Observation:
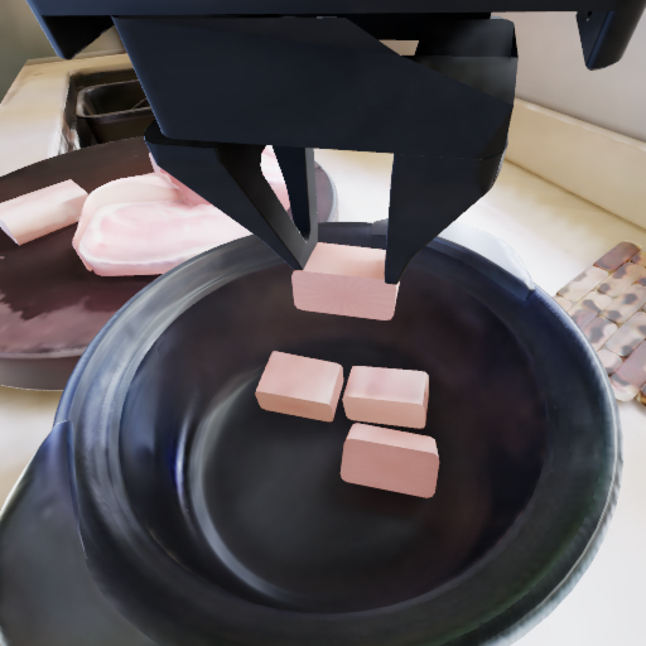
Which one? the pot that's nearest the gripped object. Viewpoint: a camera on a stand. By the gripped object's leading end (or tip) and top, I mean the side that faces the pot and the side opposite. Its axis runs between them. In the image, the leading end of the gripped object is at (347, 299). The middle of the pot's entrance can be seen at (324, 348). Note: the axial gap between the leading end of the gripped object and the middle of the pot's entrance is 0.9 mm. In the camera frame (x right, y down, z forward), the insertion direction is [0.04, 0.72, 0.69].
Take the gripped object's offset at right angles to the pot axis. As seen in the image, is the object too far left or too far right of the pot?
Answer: Too far right
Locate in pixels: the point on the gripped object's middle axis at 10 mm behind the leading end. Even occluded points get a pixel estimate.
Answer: (347, 279)
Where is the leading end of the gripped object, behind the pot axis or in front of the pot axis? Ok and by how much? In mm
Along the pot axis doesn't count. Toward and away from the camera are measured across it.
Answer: 26.0 mm behind
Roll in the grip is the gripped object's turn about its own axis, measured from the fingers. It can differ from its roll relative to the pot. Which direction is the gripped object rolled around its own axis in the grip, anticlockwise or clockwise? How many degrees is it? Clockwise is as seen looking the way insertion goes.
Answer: 1° anticlockwise
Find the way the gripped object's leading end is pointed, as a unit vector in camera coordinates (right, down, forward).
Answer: [0.03, 0.74, 0.68]
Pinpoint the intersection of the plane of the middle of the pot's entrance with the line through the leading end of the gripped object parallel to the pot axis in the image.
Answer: (347, 301)
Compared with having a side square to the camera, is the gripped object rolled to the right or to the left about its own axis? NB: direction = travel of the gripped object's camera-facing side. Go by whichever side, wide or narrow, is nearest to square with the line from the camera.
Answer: left
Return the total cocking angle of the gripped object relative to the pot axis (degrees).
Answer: 1
